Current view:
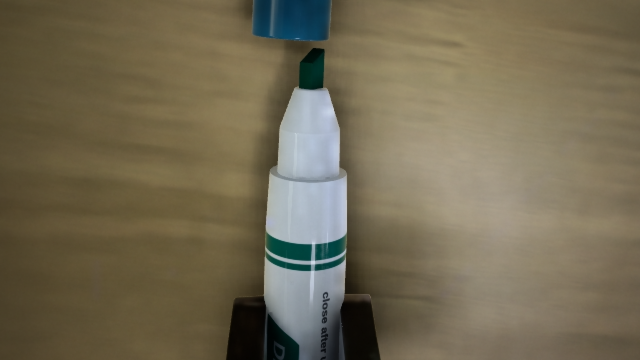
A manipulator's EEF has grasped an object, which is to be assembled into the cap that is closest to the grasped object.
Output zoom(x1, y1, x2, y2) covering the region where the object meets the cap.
zoom(240, 0, 420, 180)
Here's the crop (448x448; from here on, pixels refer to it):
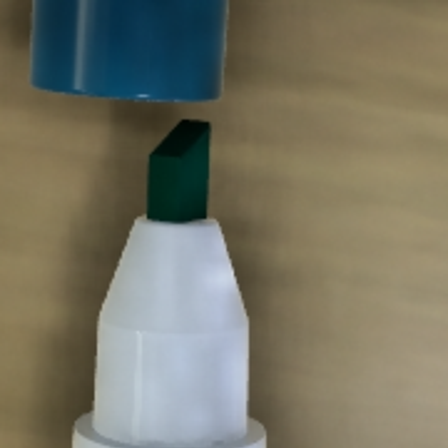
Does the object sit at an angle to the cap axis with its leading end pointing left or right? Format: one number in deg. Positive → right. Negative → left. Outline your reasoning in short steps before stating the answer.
Leading end at (186, 120)
20 mm back along its center line: (177, 371)
If it were straight, that would be at (170, 370)
The difference has a component of 7.6 px right
At about 12.25 px/mm, that's 7.6 / 12.25 = 0.6 mm
Its rear end leans asin(0.6 / 20) = 2° that way, so its leading end points left
So: -2
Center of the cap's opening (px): (125, 93)
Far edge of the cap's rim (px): (127, 89)
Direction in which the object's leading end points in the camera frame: [0.04, -0.96, -0.28]
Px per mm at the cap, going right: 13.2
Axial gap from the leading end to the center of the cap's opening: 1.8 mm
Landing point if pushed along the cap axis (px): (188, 96)
